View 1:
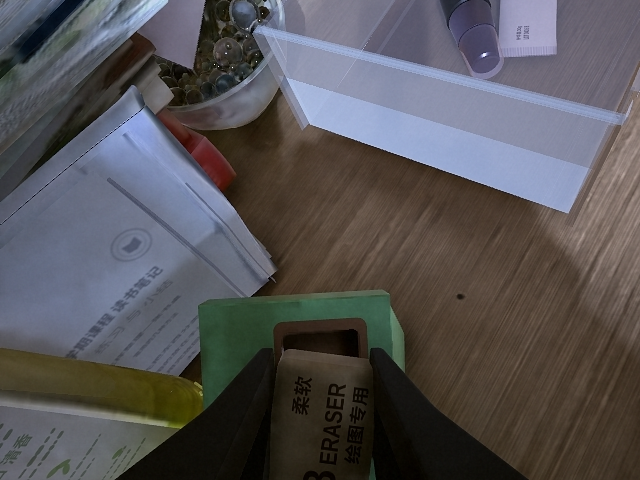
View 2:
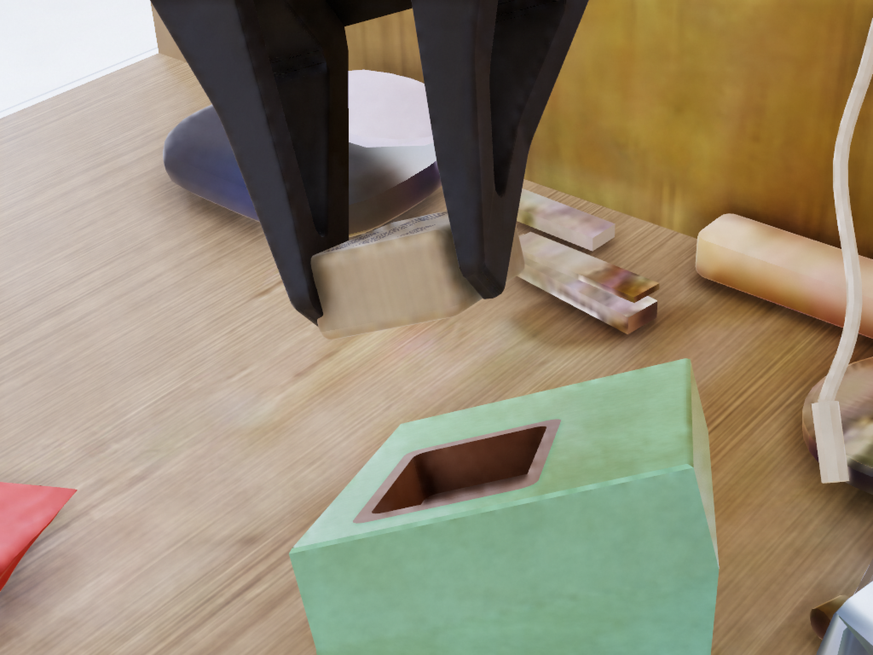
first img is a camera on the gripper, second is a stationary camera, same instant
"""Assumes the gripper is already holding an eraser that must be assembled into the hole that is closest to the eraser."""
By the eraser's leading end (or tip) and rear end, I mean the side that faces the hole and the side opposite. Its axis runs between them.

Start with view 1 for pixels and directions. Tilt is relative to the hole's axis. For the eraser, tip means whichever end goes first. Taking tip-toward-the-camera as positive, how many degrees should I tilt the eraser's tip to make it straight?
2 degrees
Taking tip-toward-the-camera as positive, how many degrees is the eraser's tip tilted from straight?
-2 degrees
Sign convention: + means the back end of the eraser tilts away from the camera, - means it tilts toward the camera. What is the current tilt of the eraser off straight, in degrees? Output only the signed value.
-2
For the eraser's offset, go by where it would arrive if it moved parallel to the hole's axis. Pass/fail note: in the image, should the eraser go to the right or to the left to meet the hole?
To the right
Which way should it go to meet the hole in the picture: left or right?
Right
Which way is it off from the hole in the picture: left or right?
Left
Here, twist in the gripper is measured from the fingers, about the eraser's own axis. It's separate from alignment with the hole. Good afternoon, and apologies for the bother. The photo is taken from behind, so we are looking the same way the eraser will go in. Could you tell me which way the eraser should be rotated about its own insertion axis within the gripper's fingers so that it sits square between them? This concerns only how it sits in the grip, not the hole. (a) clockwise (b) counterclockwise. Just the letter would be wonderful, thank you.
b
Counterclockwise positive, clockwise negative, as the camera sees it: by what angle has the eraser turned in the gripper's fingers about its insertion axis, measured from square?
-8°
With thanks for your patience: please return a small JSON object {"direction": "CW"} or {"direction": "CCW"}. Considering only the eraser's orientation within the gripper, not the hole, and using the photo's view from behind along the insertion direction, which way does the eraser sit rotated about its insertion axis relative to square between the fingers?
{"direction": "CW"}
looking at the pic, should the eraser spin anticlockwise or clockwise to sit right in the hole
anticlockwise
